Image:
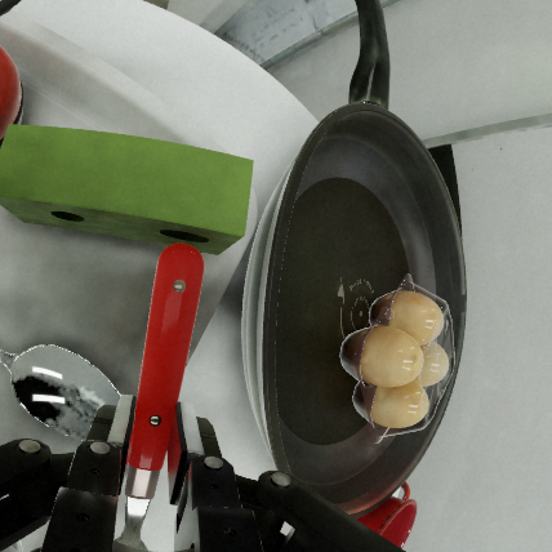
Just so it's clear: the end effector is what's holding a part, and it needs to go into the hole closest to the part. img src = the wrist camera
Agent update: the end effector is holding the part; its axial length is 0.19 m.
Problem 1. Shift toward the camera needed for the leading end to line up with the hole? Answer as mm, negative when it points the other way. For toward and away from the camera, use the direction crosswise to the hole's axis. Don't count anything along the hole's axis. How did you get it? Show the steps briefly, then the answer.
Leading end at (184, 243), hole at (184, 236)
Gap along the axis ≈ 3.3 mm
Pushed straight in, it lands at (186, 235)
Its miss has a component of 1.1 px toward the camera
Scale that way ≈ 0.61 px/mm
Offset = 1.1 / 0.61 = 1.8 mm
Answer: -1.8
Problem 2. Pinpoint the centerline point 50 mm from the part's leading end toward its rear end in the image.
(161, 376)
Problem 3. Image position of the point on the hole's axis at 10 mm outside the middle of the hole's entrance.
(180, 261)
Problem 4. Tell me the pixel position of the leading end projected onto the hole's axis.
(183, 244)
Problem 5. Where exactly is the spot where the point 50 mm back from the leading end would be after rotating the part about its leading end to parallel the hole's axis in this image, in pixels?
(161, 376)
